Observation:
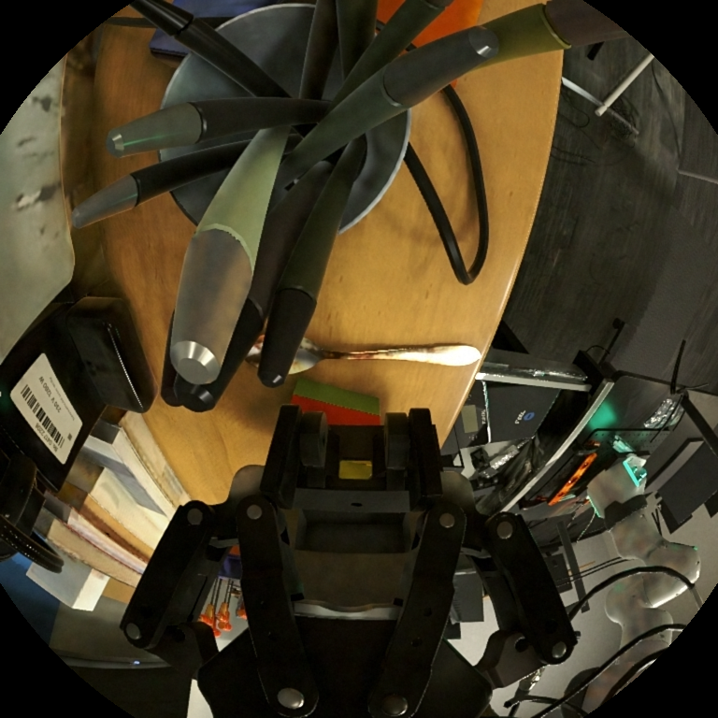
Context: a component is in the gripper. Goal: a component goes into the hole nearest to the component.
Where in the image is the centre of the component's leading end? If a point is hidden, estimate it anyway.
(357,483)
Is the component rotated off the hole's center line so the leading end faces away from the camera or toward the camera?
Away
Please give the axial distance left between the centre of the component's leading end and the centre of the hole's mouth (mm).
58.1 mm
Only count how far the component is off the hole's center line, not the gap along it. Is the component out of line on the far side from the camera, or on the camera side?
On the far side from the camera, 4.6 mm.
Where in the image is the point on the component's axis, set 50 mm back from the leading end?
(354,431)
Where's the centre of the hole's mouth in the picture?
(353,530)
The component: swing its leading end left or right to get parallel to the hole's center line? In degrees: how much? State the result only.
Left, 1°
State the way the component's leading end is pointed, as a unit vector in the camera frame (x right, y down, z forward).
[0.02, 0.75, 0.67]
